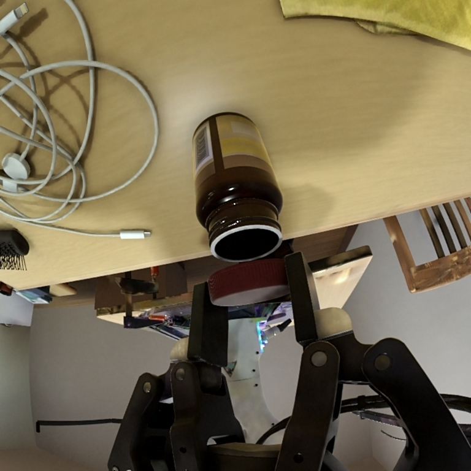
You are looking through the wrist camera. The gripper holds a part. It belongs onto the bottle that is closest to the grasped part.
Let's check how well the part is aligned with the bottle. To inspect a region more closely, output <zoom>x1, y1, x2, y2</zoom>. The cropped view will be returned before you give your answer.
<zoom>150, 190, 300, 340</zoom>
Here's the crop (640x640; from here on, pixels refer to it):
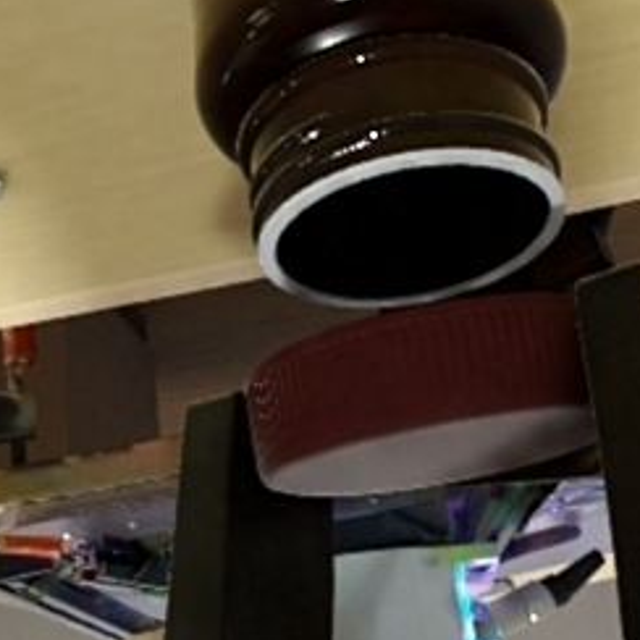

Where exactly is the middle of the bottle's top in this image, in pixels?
(414, 240)

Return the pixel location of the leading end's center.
(433, 361)

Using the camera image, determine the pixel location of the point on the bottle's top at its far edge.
(426, 302)

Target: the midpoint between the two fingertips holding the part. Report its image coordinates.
(440, 373)

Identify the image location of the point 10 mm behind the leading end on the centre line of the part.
(450, 450)

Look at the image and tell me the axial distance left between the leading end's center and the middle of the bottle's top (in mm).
13.7

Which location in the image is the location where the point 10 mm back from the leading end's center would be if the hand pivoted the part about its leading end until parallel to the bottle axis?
(449, 448)

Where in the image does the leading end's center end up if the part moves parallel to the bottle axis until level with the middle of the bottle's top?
(412, 250)

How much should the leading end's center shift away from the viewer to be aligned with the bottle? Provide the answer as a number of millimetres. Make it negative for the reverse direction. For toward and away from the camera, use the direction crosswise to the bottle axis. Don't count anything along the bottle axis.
-2.3

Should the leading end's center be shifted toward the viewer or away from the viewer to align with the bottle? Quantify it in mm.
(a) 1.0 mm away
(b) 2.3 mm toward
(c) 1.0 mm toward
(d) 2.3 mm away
b

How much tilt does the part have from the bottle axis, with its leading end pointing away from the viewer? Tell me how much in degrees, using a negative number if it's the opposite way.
-6

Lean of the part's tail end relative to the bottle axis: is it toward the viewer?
no

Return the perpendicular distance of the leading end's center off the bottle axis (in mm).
2.3
